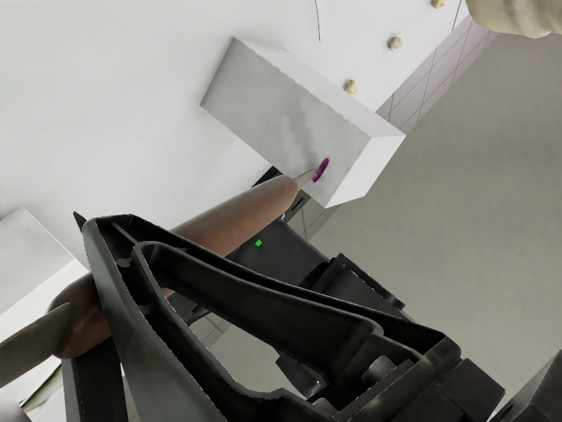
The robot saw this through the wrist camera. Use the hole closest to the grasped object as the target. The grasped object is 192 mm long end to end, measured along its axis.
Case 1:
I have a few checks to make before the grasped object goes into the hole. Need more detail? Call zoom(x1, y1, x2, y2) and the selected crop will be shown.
zoom(250, 120, 350, 220)
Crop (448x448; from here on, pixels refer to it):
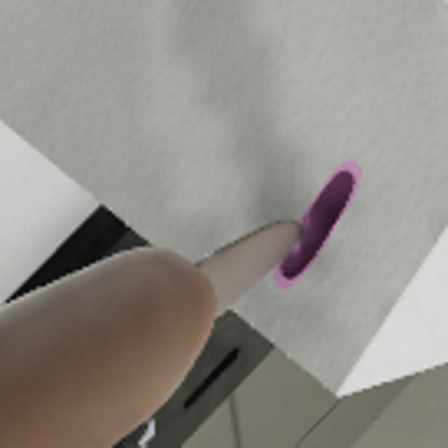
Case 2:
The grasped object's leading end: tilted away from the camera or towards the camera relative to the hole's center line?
away
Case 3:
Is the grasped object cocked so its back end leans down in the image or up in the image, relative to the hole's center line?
down
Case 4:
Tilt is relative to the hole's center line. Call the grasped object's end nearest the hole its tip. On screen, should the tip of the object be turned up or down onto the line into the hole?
down
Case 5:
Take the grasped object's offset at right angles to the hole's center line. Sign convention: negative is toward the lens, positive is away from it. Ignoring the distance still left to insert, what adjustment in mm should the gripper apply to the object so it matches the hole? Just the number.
-2.5
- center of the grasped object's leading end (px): (297, 237)
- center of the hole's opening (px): (317, 225)
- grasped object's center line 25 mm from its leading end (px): (220, 283)
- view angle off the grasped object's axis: 20 deg
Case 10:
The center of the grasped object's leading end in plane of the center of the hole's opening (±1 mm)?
yes
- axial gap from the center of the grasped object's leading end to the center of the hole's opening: 0.1 mm
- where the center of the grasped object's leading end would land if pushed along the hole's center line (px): (297, 237)
